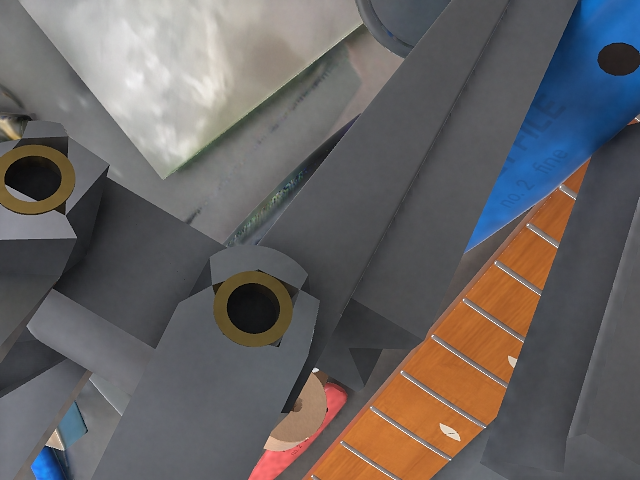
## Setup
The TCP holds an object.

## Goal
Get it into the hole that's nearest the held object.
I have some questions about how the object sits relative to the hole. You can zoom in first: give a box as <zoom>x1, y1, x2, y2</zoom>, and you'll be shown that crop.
<zoom>240, 340, 340, 440</zoom>
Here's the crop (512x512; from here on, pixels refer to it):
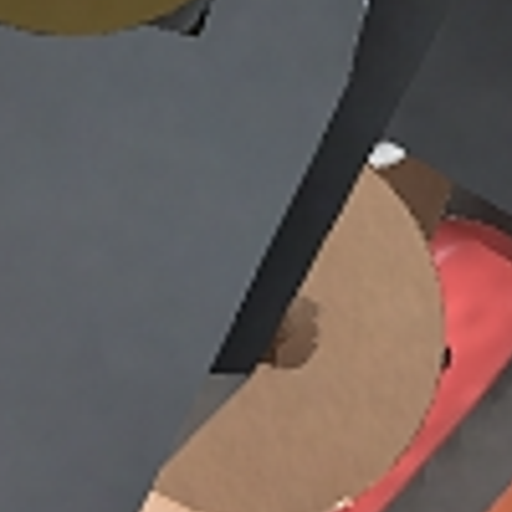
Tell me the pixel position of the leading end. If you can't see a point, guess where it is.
[371, 153]
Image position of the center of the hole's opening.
[253, 314]
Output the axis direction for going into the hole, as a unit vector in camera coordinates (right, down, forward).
[-0.29, 0.43, 0.85]
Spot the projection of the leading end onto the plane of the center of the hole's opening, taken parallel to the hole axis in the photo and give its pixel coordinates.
[244, 272]
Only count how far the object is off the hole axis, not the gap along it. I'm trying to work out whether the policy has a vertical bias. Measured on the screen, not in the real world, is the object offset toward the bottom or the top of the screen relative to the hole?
Top
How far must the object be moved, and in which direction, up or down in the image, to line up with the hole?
3.5 mm down
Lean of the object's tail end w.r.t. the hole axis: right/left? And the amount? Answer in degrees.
Unclear from this view: somewhere between 32 degrees left and 11 degrees right. A closer look or another angle would help.
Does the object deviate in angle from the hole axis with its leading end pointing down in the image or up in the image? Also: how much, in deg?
Can't tell exactly from this view: somewhere between 26 degrees up and 18 degrees down. A closer look or another angle would help.
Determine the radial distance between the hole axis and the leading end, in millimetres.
3.6 mm
